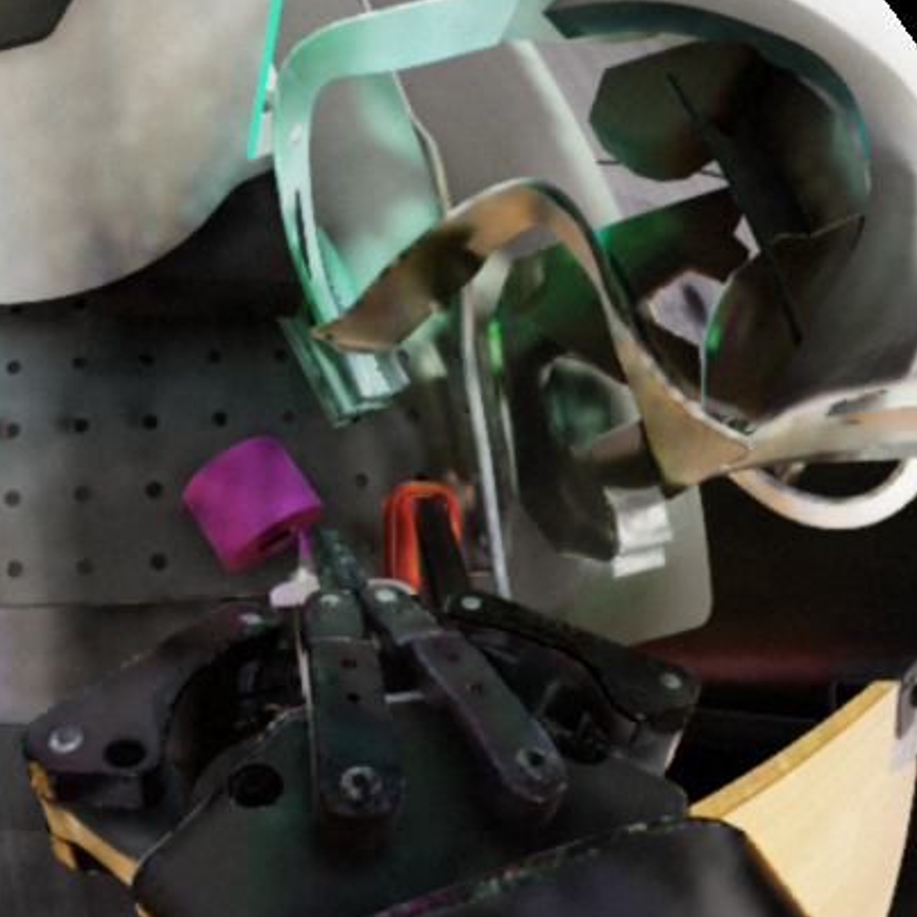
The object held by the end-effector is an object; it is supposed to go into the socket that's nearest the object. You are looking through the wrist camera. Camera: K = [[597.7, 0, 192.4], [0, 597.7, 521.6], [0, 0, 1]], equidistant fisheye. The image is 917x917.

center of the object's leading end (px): (295, 569)
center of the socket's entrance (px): (276, 539)
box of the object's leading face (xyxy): [280, 559, 311, 580]
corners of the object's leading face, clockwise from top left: (283, 575), (311, 559), (307, 564), (280, 580)
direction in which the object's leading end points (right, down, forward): [-0.49, -0.81, 0.32]
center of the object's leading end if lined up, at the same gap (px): (296, 570)
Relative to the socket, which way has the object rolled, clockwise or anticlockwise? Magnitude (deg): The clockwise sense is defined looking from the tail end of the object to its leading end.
Hard to tell from this view: probably between 23° clockwise and 4° anticlockwise. I'd look again from closer, or from another side.
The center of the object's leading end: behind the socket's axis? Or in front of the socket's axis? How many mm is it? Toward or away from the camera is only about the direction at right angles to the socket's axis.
Unclear from this view: probably between 10.0 mm in front and 4.0 mm behind. A closer look or another angle would help.
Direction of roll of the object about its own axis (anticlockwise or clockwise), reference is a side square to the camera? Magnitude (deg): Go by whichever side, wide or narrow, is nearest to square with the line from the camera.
Hard to tell from this view: somewhere between 29° clockwise and 1° clockwise. A closer look or another angle would help.
